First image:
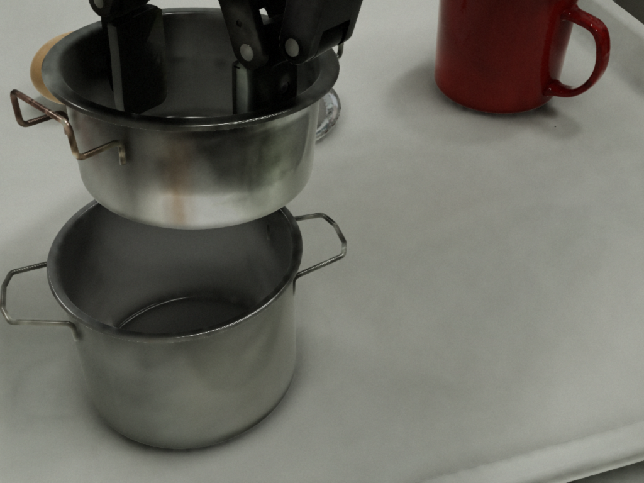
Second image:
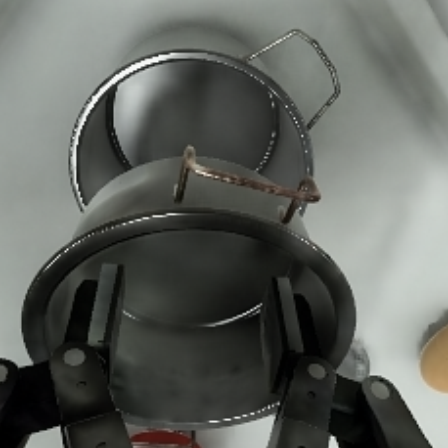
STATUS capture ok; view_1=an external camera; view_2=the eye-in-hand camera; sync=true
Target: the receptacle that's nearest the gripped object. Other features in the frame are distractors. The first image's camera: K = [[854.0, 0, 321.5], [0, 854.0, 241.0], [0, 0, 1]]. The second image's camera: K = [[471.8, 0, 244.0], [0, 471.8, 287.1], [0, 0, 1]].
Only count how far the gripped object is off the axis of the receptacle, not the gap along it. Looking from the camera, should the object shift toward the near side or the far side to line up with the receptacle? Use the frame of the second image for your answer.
Near side

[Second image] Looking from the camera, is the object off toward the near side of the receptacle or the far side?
Far side

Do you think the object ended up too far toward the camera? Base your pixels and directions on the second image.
No

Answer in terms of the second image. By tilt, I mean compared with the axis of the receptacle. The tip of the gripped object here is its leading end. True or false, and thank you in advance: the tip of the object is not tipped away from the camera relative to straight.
True
